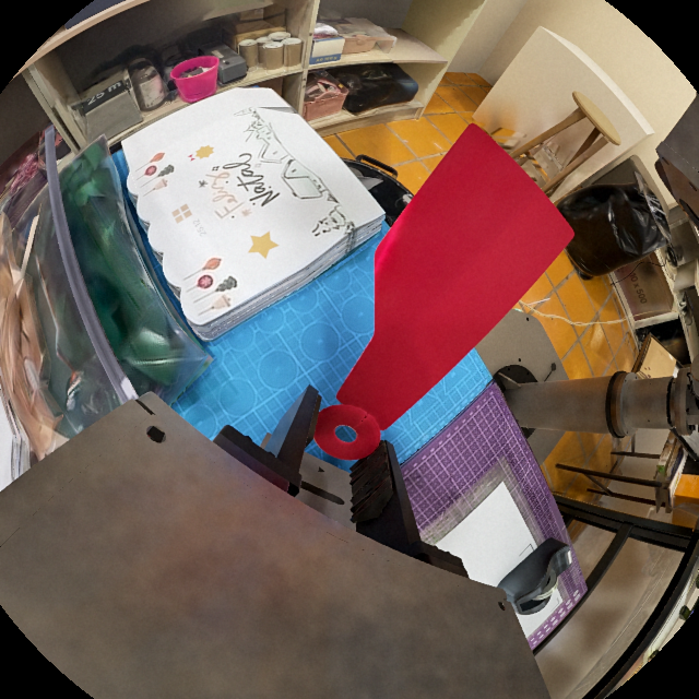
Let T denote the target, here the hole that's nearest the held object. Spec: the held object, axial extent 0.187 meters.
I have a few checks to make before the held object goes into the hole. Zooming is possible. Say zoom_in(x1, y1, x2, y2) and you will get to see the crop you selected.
zoom_in(170, 240, 540, 610)
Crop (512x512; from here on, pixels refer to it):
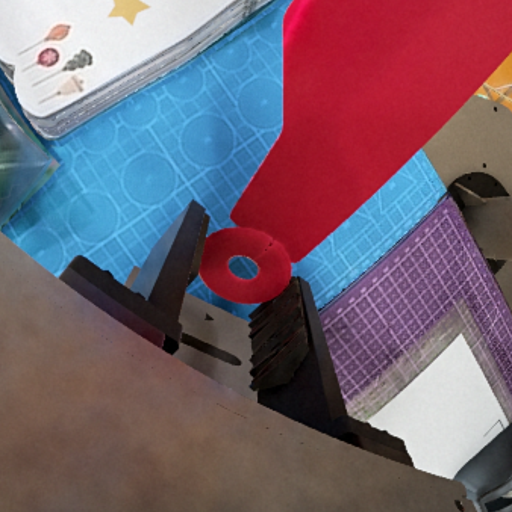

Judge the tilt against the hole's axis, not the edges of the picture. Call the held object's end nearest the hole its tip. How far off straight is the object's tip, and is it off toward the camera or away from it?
5°, away from the camera

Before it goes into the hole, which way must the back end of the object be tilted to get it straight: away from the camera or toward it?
The back end must be tilted 5° away from the camera.

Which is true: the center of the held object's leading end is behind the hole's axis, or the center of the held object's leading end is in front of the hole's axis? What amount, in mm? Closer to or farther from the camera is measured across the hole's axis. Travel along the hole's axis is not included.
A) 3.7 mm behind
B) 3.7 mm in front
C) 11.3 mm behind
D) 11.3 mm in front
B

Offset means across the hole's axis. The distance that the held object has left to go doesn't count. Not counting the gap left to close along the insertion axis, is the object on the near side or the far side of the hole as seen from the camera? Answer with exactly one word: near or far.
near

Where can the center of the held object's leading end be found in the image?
(221, 297)

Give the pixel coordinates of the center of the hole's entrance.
(203, 346)

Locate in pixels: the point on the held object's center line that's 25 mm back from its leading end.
(251, 257)

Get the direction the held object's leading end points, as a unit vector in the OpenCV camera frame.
[-0.50, 0.80, 0.33]

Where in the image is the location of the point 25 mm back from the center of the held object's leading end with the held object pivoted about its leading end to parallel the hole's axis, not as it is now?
(252, 254)

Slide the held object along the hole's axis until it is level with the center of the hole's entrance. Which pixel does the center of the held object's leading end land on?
(189, 342)
